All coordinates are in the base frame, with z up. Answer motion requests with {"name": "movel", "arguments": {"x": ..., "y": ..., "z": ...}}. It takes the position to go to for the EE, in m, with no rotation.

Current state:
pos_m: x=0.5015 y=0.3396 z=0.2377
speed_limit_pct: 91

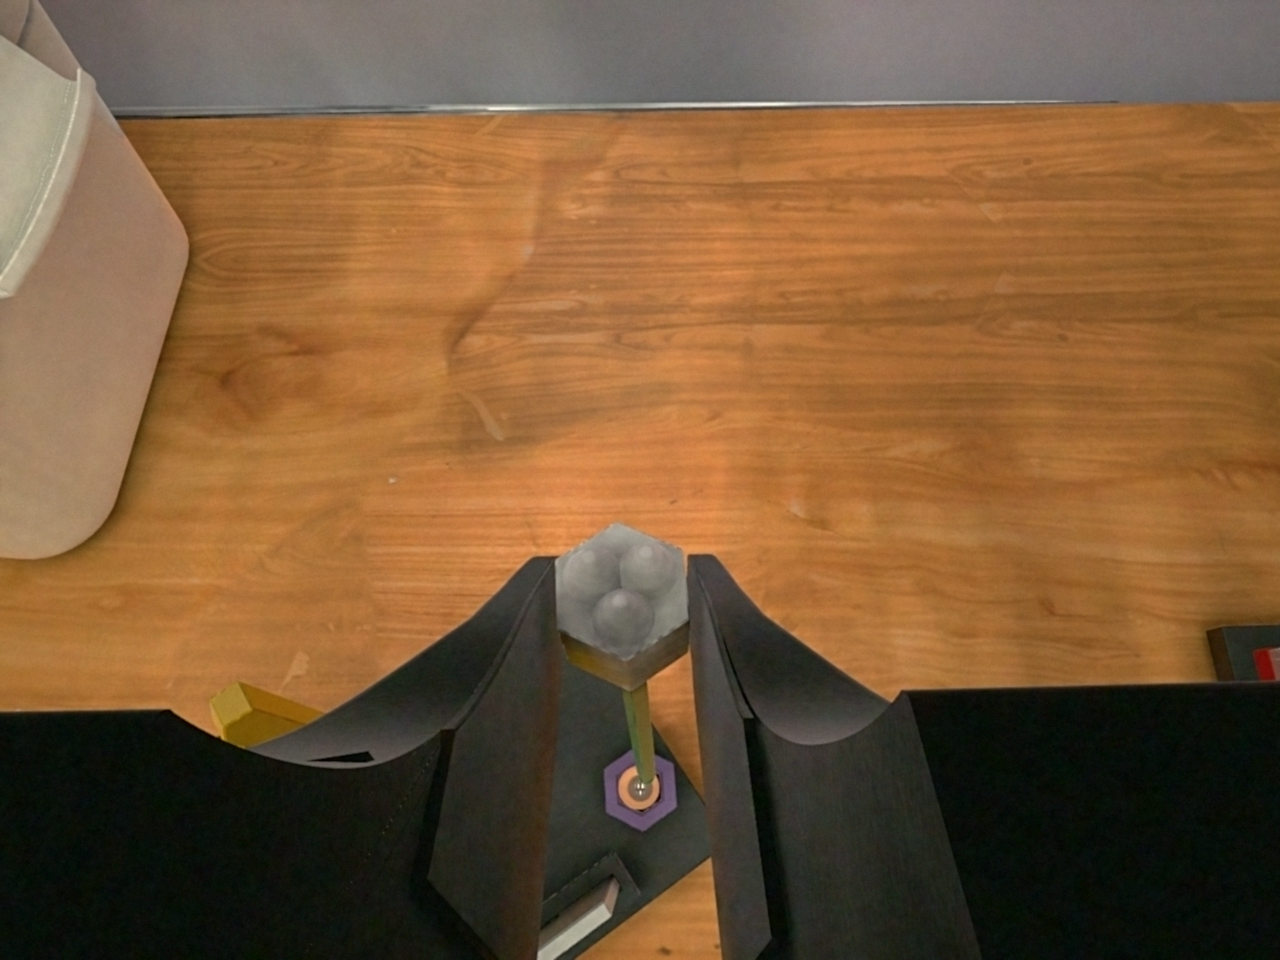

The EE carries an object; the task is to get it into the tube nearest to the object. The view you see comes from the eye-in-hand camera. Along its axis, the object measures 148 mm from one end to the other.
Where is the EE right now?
x=0.5015 y=0.3396 z=0.2377
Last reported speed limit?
91%
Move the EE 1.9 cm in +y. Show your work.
Now at x=0.5015 y=0.3396 z=0.2377
Move by x=0.0000 y=0.0190 z=0.0000
x: 0.5015 + 0.0000 = 0.5015
y: 0.3396 + 0.0190 = 0.3586
z: 0.2377 + 0.0000 = 0.2377
Final answer: {"name": "movel", "arguments": {"x": 0.5015, "y": 0.3586, "z": 0.2377}}
